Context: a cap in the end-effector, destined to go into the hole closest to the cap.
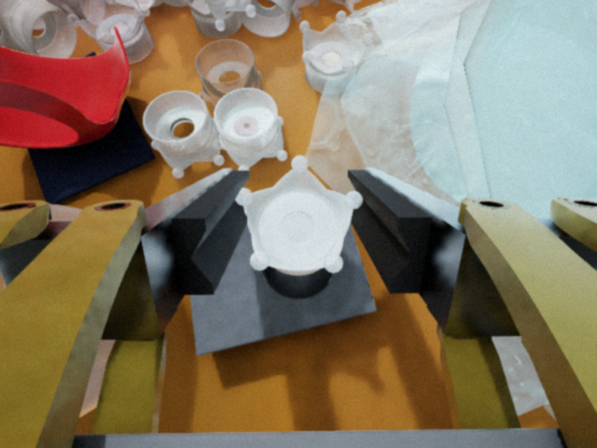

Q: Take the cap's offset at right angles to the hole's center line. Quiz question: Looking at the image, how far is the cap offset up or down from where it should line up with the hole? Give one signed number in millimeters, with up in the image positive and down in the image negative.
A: +9.1 mm
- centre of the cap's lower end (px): (298, 236)
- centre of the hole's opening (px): (298, 260)
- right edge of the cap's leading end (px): (336, 236)
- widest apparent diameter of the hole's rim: 74 px
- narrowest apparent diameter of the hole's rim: 73 px
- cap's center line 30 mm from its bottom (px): (298, 213)
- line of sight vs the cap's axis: 18 deg
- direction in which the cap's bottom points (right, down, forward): [0.00, 0.35, 0.94]
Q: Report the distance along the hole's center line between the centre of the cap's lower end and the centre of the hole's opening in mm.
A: Unclear when looking along the axis: probably 9 to 25 mm. A look from the side would help.
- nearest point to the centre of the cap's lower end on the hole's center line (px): (298, 254)
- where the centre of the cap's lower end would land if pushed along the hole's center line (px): (298, 243)
